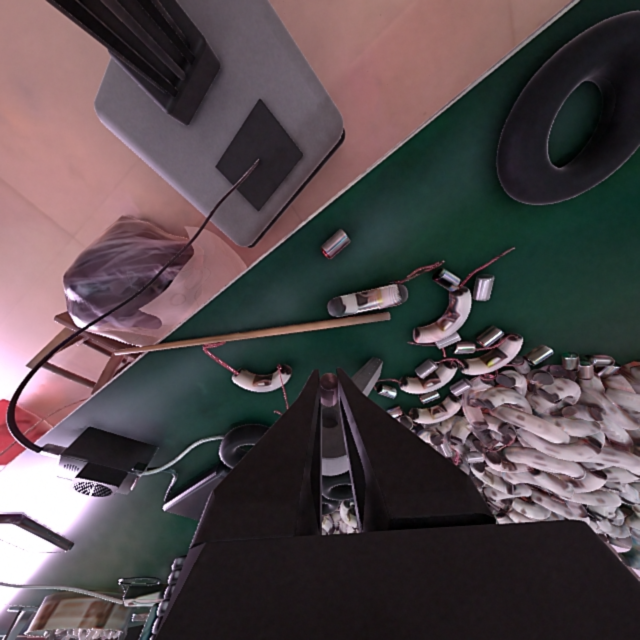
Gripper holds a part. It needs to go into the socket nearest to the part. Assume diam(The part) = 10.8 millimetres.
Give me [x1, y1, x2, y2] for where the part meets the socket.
[260, 360, 380, 480]
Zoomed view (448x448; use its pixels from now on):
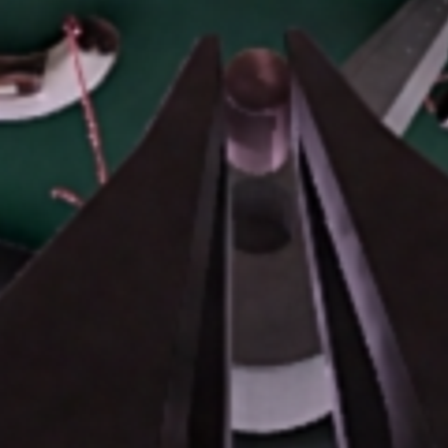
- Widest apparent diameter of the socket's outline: 84 px
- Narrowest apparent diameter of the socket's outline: 76 px
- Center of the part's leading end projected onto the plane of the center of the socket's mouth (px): (252, 240)
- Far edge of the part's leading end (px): (257, 112)

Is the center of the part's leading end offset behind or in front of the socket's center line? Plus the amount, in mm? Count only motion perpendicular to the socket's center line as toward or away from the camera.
In front, 5 mm
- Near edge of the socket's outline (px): (255, 255)
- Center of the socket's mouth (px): (256, 214)
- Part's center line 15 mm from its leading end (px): (258, 91)

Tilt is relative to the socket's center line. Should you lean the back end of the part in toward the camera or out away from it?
away
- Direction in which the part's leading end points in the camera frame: [0.00, 0.77, 0.64]
